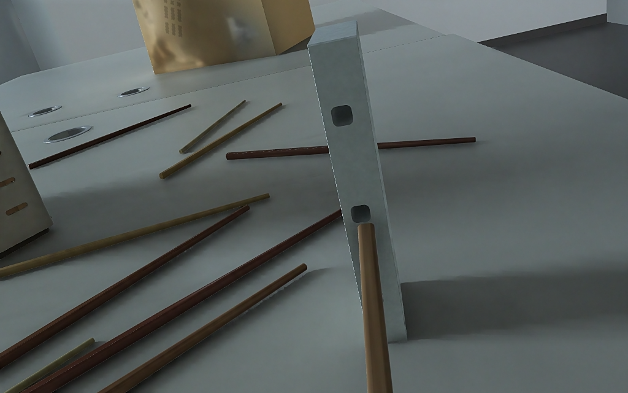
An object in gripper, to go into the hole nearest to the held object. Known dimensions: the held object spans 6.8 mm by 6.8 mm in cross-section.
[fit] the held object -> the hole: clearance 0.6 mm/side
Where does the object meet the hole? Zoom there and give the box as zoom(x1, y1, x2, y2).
zoom(330, 180, 430, 280)
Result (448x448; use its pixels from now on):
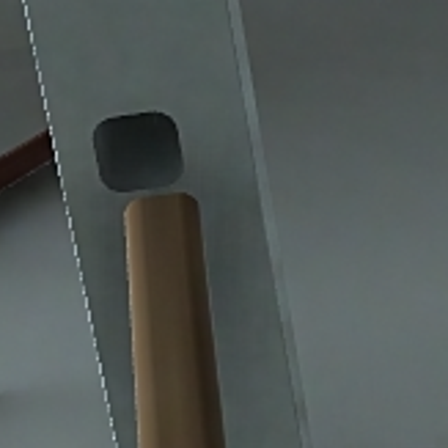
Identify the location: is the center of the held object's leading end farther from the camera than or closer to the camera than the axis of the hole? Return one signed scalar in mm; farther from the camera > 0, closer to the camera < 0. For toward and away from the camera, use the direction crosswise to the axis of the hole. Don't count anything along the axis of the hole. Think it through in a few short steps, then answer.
Leading end at (164, 221), hole at (138, 152)
Gap along the axis ≈ 5.9 mm
Pushed straight in, it lands at (163, 190)
Its miss has a component of 39.0 px farther from the camera
Scale that way ≈ 9.51 px/mm
Offset = 39.0 / 9.51 = 4.1 mm
Final answer: 4.1
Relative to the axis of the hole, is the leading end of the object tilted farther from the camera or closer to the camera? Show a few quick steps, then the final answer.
Leading end at (164, 221)
20 mm back along its center line: (175, 352)
If it were straight, that would be at (167, 338)
The difference has a component of 14.1 px farther from the camera
At about 10.22 px/mm, that's 14.1 / 10.22 = 1.4 mm
Its back end leans asin(1.4 / 20) = 4° that way, so its leading end points closer to the camera
Final answer: Closer
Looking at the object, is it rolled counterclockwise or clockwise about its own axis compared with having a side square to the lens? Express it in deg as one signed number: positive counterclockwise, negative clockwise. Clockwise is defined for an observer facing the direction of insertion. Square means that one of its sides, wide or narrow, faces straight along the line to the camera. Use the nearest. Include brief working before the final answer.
Across its leading end, its midline runs from (126, 226) to (201, 217)
Square to the camera, that would run from (126, 224) to (201, 218)
So it's rolled about 3° counterclockwise
Final answer: 3
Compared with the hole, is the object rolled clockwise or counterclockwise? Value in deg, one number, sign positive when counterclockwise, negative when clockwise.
-2
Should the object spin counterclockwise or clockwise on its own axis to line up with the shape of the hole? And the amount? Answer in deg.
2° counterclockwise
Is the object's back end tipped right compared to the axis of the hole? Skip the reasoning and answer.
Yes
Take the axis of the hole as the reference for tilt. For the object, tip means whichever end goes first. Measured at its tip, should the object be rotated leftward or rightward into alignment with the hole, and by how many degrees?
Rightward, 2°
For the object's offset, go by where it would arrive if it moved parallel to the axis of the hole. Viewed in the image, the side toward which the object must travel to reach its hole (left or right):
Left
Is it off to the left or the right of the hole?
right
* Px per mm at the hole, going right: 10.8
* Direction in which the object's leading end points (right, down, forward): [0.04, -0.49, 0.87]
